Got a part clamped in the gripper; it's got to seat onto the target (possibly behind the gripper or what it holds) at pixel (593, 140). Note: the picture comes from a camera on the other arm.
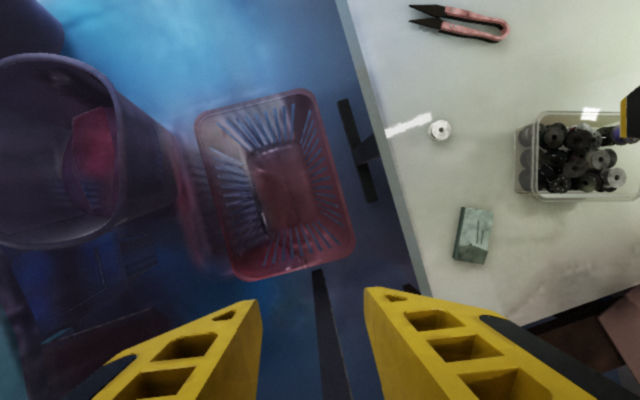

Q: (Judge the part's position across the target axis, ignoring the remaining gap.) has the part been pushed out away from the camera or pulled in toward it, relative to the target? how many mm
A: pulled in toward the camera, 5.3 mm
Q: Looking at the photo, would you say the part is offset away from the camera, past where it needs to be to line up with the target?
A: No
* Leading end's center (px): [621, 134]
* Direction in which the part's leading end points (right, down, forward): [0.02, -0.03, 1.00]
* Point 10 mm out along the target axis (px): [603, 138]
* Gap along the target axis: 29.7 mm
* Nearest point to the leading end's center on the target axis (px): [626, 134]
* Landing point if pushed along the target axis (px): [588, 140]
